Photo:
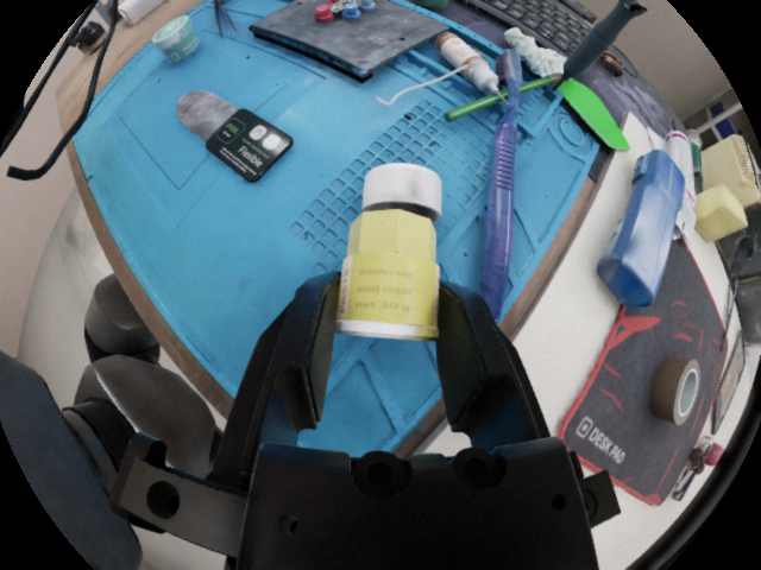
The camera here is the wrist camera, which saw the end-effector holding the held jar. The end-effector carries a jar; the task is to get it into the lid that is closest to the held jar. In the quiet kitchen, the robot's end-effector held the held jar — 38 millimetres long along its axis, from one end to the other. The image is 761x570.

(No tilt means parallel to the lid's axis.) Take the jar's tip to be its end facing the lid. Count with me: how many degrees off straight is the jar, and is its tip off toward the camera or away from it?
7 degrees, away from the camera.
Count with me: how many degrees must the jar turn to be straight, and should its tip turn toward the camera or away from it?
7 degrees, toward the camera.
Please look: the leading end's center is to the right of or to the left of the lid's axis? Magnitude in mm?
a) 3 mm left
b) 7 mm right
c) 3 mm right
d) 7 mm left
a
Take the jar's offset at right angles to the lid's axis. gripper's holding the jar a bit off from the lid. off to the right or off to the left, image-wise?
to the left
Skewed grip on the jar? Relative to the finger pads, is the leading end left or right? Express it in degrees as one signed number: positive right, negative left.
1
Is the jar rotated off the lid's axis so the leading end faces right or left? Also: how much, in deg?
0°
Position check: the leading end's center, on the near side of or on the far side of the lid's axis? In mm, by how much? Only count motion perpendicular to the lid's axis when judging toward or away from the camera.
20 mm to the near side
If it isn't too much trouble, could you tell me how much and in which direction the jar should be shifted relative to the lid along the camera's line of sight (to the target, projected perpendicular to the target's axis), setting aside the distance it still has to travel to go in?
20 mm away from the camera
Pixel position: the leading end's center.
[393, 228]
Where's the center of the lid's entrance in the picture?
[401, 216]
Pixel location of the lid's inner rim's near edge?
[402, 202]
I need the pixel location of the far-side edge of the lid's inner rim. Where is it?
[400, 226]
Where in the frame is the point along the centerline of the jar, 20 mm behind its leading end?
[389, 283]
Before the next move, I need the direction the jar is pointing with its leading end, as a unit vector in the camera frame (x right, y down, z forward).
[0.08, -0.98, 0.19]
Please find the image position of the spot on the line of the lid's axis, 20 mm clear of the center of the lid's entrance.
[398, 261]
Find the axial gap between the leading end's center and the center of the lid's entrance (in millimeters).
12
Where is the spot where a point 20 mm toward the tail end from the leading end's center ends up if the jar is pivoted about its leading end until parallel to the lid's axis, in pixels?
[389, 284]
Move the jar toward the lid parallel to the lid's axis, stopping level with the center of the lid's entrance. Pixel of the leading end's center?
[395, 198]
